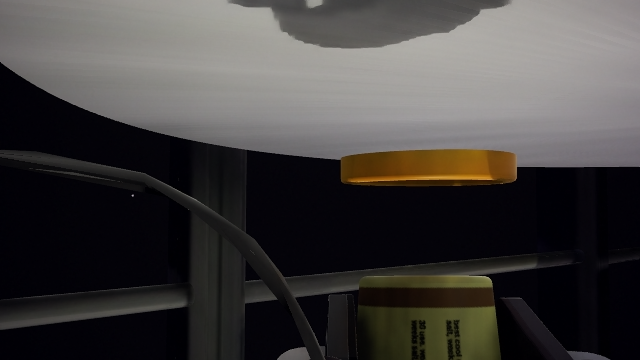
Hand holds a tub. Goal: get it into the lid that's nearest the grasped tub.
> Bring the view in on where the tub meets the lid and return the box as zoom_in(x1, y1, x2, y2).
zoom_in(300, 40, 620, 360)
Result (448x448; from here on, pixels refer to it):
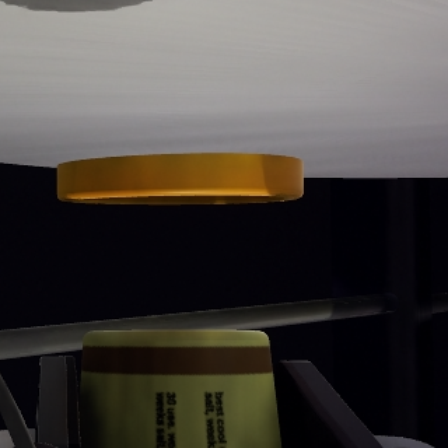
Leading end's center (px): (173, 330)
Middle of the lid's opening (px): (176, 199)
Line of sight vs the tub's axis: 89 degrees
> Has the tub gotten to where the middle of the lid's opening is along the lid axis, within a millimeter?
No
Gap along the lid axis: 27.2 mm
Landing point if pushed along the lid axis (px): (173, 199)
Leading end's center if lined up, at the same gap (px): (177, 329)
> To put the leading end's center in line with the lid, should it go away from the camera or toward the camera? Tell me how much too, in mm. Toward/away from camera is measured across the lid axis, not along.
Can't tell exactly from this view: somewhere between 6.0 mm toward and 22.0 mm away. I'd look again from closer, or from another side.
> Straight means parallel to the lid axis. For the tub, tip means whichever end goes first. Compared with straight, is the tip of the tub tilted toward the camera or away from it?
The tip is tilted 7° away from the camera.
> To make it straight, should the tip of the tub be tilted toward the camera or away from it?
The tip should be tilted 7° toward the camera.
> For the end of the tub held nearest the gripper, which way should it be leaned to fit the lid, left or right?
left
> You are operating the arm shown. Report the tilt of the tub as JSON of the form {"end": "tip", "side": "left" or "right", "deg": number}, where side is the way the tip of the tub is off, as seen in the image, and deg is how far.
{"end": "tip", "side": "left", "deg": 2}
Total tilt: 8 degrees
